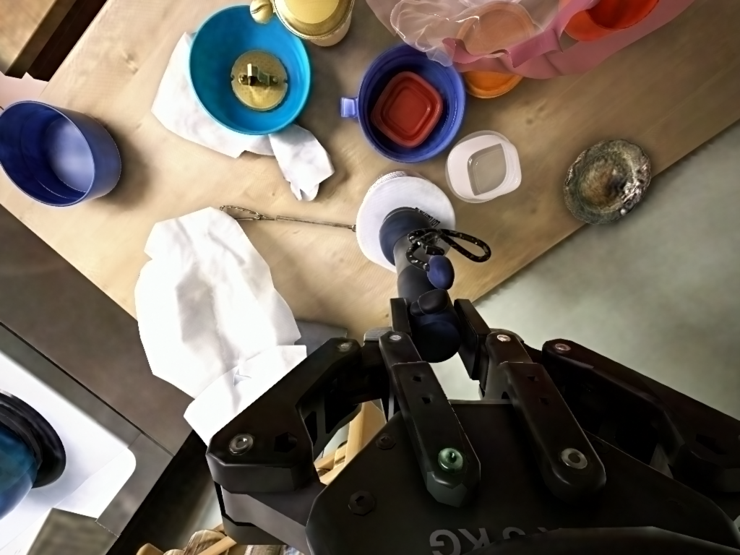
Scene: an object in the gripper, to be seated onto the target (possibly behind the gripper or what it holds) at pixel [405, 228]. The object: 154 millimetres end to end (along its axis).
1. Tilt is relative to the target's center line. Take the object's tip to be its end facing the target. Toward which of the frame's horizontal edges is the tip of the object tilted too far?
Toward the top edge

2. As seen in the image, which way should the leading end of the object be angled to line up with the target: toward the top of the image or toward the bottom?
bottom

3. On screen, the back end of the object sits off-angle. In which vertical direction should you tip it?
Up

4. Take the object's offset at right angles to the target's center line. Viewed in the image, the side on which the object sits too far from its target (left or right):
Left

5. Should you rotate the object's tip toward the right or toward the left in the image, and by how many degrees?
Toward the right, 2°

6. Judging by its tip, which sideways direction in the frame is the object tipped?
Left
